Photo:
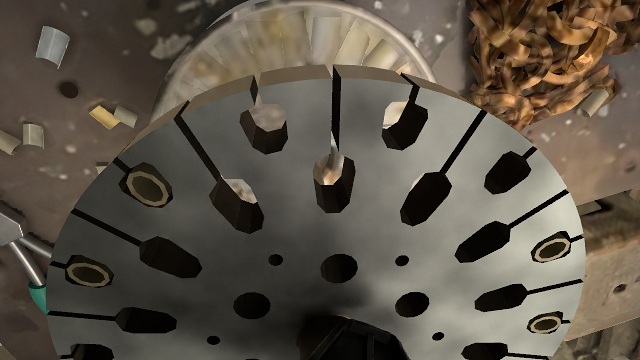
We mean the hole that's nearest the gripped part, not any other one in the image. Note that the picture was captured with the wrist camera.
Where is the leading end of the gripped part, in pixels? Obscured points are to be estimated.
(307,173)
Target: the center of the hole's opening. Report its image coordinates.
(306,158)
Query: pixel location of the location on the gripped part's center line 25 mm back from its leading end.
(311,201)
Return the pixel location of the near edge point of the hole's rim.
(297,133)
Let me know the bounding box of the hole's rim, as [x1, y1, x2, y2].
[277, 132, 333, 183]
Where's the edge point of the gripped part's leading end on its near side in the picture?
(302,160)
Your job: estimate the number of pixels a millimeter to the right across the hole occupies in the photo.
2.2
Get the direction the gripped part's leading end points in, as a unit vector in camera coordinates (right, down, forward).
[-0.09, -0.46, 0.88]
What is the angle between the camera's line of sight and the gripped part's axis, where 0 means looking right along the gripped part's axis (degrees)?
27
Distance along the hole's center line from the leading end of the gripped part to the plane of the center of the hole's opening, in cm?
0.33 cm
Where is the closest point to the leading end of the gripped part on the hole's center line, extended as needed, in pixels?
(307,161)
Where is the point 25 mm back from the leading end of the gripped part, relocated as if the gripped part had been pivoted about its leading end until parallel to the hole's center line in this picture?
(315,200)
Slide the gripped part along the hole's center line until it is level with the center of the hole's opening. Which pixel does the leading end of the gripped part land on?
(306,170)
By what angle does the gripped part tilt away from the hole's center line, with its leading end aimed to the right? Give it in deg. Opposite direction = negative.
4
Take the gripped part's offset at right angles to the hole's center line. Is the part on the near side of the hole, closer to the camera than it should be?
No
